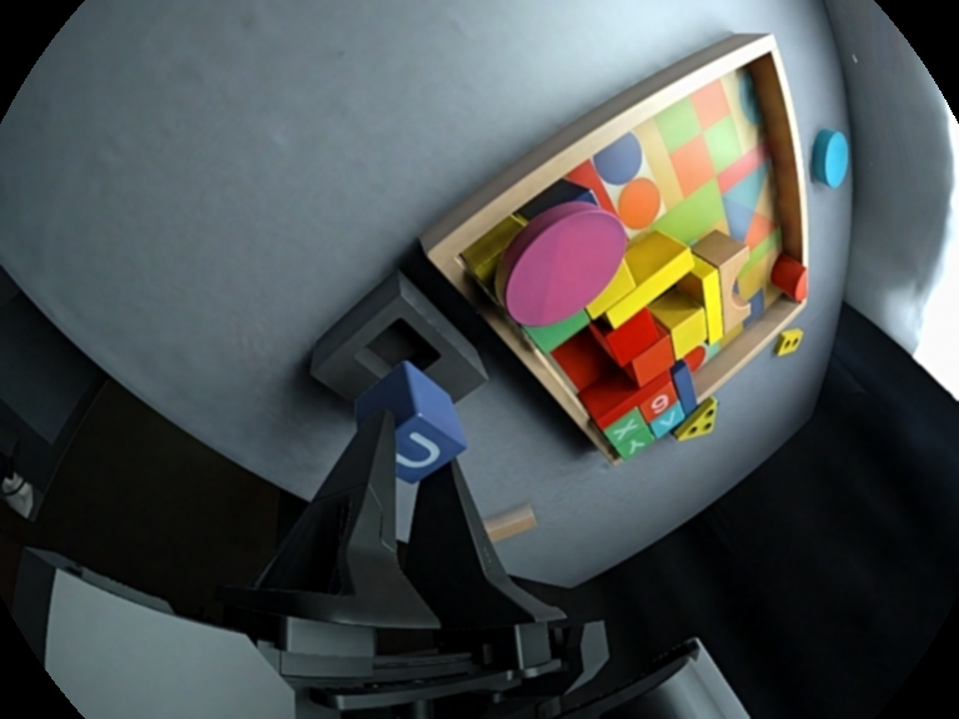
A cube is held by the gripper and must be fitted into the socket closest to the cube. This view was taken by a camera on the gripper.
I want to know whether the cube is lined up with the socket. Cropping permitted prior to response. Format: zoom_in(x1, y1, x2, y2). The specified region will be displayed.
zoom_in(300, 280, 530, 510)
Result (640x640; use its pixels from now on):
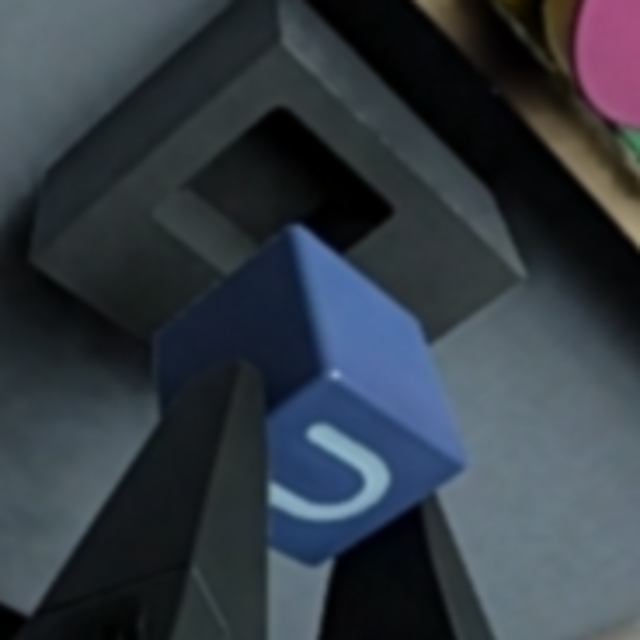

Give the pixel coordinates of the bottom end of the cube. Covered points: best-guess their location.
(287,329)

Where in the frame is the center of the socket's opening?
(274,212)

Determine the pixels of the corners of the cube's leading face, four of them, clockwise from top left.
(146,336), (294,216), (421,320), (282,423)

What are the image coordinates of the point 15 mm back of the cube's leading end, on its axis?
(303,403)

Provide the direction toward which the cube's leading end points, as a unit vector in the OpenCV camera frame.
[-0.30, -0.60, 0.74]

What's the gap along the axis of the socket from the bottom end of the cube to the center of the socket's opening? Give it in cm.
2.7 cm

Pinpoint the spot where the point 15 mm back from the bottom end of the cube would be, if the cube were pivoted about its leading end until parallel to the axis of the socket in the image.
(297,401)

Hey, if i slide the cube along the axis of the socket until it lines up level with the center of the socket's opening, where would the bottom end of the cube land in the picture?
(273,223)

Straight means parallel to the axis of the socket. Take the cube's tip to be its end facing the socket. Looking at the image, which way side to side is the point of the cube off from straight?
Left

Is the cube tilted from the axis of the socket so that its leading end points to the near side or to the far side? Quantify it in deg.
Near side, 2°

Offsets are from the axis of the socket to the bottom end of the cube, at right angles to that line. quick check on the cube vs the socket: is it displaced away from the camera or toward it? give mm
away from the camera, 2 mm

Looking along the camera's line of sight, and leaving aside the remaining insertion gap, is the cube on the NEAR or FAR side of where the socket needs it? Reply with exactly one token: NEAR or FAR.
FAR
